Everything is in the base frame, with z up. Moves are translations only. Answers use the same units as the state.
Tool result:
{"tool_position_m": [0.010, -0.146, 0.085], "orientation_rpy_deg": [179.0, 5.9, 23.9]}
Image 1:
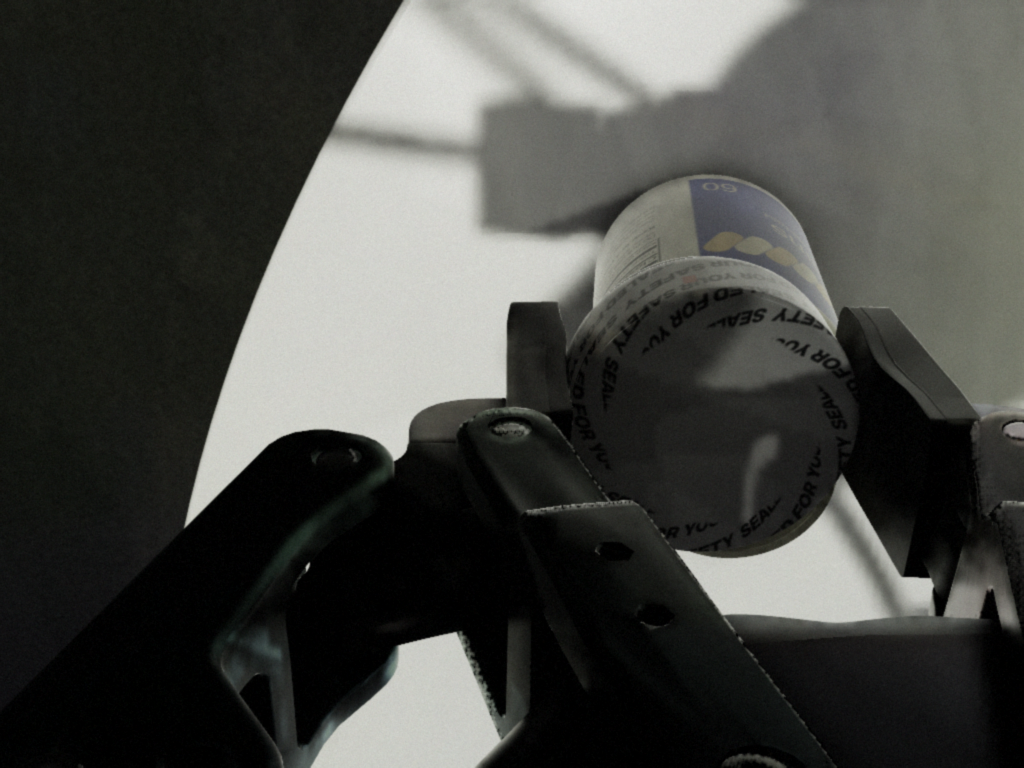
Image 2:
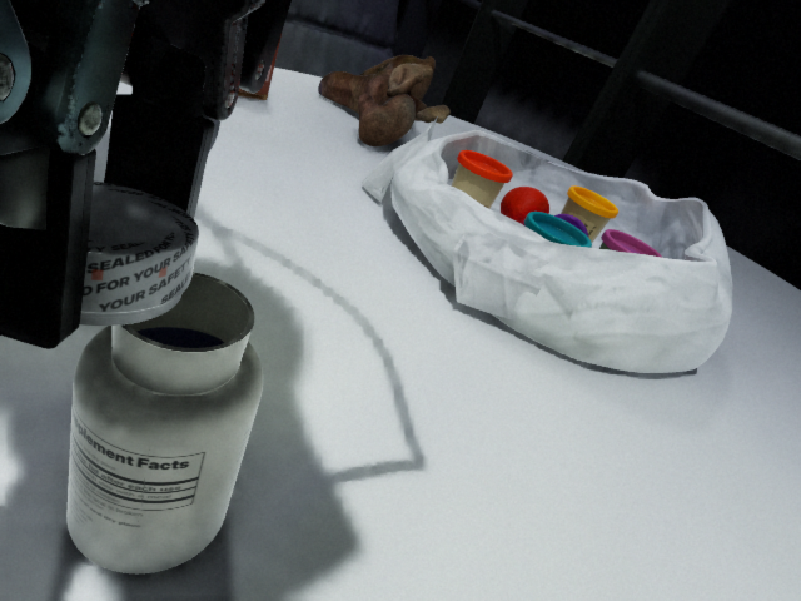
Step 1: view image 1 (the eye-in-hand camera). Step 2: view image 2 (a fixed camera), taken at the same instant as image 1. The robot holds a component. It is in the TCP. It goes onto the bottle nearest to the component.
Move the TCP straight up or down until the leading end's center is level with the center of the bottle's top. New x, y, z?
[0.010, -0.146, 0.081]

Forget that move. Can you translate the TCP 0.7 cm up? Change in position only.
[0.000, 0.000, 0.007]
